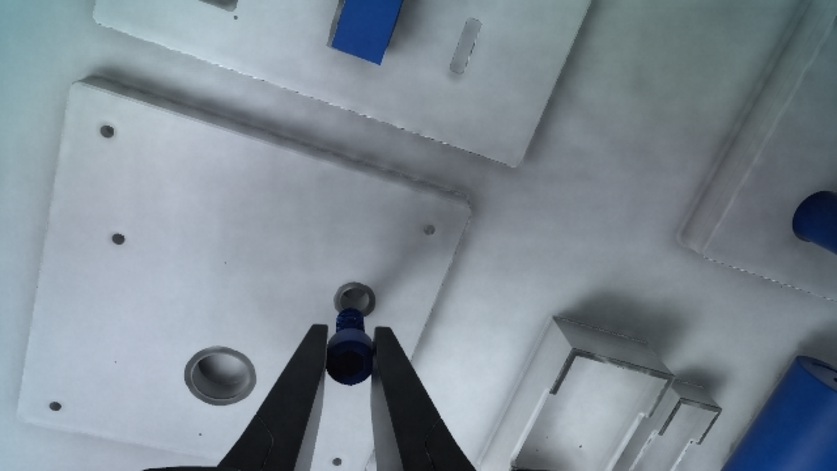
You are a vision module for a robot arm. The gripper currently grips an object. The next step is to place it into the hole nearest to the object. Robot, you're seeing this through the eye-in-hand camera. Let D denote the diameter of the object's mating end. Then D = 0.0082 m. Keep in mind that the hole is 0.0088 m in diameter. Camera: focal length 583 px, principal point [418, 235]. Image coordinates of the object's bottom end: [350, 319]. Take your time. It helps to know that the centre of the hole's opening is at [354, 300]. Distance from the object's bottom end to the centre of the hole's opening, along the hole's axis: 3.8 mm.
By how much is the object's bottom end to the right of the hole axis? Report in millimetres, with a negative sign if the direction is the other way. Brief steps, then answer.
Leading end at [350, 319], hole at [354, 300]
Gap along the axis ≈ 3.8 mm
Pushed straight in, it lands at [349, 313]
Its miss has a component of 5.2 px left
Scale that way ≈ 3.28 px/mm
Offset = 5.2 / 3.28 = 1.6 mm
So: -1.6
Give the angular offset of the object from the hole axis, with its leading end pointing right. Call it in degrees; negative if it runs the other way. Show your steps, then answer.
Leading end at [350, 319]
20 mm back along its center line: [350, 348]
If it were straight, that would be at [350, 357]
The difference has a component of 0.5 px left
At about 3.73 px/mm, that's 0.5 / 3.73 = 0.1 mm
Its tail end leans asin(0.1 / 20) = 0° that way
So: 0
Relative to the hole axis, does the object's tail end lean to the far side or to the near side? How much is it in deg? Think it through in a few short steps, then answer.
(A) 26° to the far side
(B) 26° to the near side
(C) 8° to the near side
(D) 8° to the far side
Leading end at [350, 319]
20 mm back along its center line: [350, 348]
If it were straight, that would be at [350, 357]
The difference has a component of 8.5 px to the near side
At about 3.15 px/mm, that's 8.5 / 3.15 = 2.7 mm
Its tail end leans asin(2.7 / 20) = 8° that way, so its leading end points to the far side
So: C
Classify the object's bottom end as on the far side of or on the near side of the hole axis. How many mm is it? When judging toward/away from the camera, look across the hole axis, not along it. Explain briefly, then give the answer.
Leading end at [350, 319], hole at [354, 300]
Gap along the axis ≈ 3.8 mm
Pushed straight in, it lands at [349, 313]
Its miss has a component of 12.3 px to the far side
Scale that way ≈ 2.87 px/mm
Offset = 12.3 / 2.87 = 4.3 mm
So: 4.3 mm to the far side
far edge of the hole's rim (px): [355, 313]
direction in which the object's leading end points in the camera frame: [-0.11, -0.25, 0.96]
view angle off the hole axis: 28°
